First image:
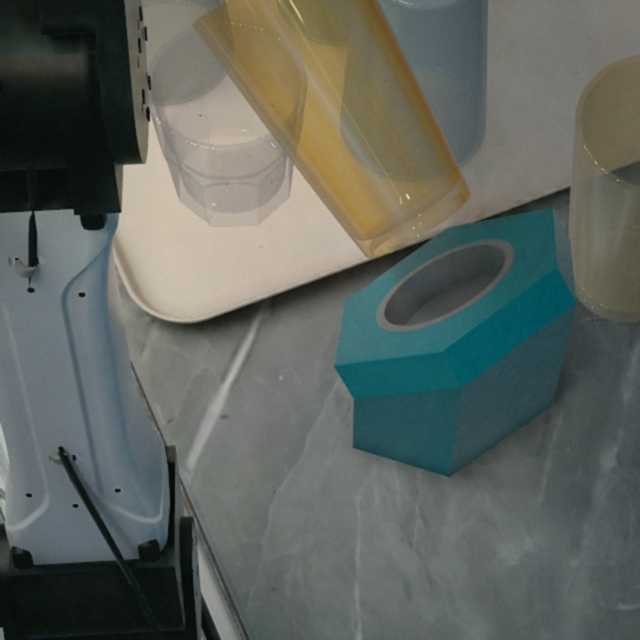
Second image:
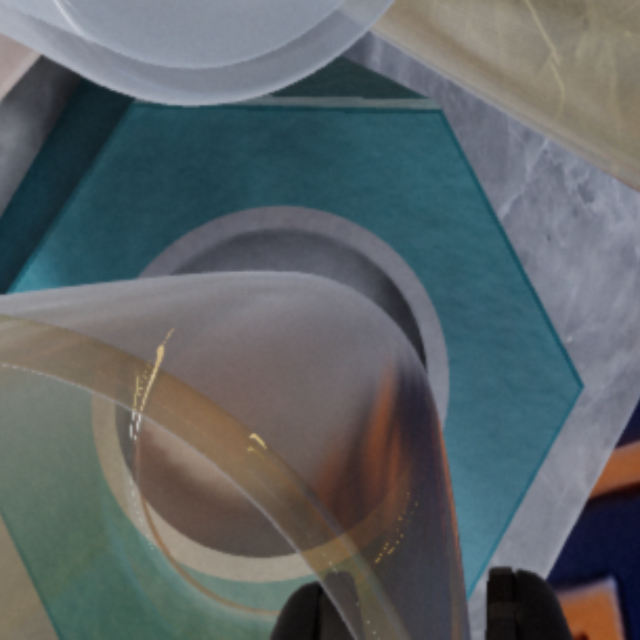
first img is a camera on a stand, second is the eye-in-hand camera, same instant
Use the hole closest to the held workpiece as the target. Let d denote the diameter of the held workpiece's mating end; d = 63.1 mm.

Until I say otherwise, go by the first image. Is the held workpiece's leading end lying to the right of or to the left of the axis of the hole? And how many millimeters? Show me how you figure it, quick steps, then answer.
Leading end at (419, 226), hole at (444, 284)
Gap along the axis ≈ 32.8 mm
Pushed straight in, it lands at (450, 281)
Its miss has a component of 6.8 px to the right
Scale that way ≈ 2.04 px/mm
Offset = 6.8 / 2.04 = 3.3 mm
So: Right, 3.3 mm
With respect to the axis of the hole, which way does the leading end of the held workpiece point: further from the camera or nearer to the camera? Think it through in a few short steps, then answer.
If it were straight, the held workpiece would be seen about 69° from end-on
It's seen about 82° from end-on
Its tail end leans 82 - 69 = 13° further from the camera, so its leading end points nearer to the camera
So: Nearer
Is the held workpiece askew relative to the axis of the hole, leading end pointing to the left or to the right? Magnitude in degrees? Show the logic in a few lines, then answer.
Leading end at (419, 226)
50 mm back along its center line: (365, 139)
If it were straight, that would be at (371, 140)
The difference has a component of 4.2 px to the left
At about 2.1 px/mm, that's 4.2 / 2.1 = 2.0 mm
Its tail end leans asin(2.0 / 50) = 2° that way, so its leading end points to the right
So: Right, 2°
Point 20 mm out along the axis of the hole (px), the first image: (425, 251)
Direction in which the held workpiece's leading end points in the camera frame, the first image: [0.53, 0.83, 0.16]
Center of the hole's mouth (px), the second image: (273, 389)
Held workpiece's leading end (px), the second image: (281, 442)
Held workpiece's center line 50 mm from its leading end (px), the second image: (209, 538)
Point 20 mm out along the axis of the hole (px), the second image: (269, 427)
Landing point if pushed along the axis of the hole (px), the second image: (286, 379)
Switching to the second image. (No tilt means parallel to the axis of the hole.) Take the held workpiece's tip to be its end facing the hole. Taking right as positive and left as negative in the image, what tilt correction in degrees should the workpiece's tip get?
-11°
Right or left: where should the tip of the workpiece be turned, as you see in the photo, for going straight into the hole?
left
